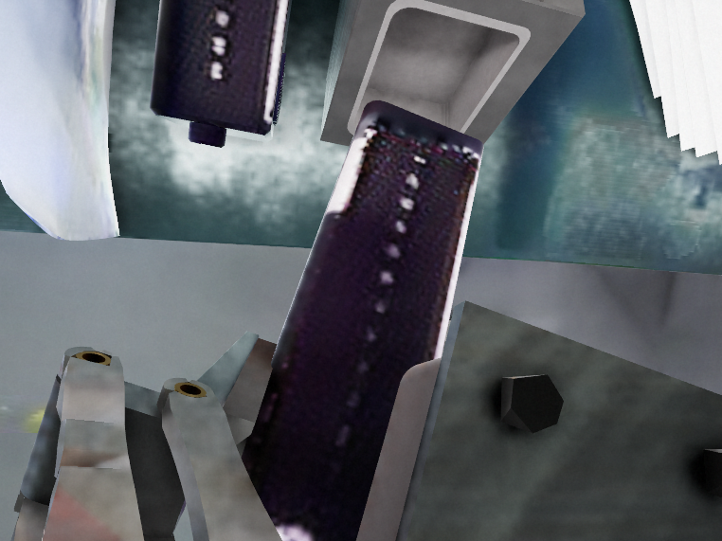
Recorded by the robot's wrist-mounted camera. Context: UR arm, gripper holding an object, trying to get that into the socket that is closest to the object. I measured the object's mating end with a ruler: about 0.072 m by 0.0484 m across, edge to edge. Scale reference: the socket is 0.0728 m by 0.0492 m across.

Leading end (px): (399, 170)
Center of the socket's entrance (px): (426, 89)
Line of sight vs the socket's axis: 47°
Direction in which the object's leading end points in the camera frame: [0.26, -0.85, 0.45]
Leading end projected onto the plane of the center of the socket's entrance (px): (401, 119)
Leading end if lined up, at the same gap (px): (425, 143)
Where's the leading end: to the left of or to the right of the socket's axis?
Left
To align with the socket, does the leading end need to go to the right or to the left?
Right
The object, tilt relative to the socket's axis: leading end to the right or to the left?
Right
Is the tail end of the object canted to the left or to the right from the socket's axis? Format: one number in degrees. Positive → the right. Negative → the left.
-11
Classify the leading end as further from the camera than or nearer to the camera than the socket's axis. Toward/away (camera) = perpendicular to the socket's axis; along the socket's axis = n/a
Further
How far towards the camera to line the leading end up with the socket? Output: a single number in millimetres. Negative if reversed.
19
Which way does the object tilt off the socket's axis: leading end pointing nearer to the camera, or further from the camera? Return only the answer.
Further
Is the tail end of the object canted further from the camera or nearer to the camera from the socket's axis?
Nearer
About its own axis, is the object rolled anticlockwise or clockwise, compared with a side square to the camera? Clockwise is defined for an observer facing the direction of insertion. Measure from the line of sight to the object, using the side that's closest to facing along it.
Clockwise
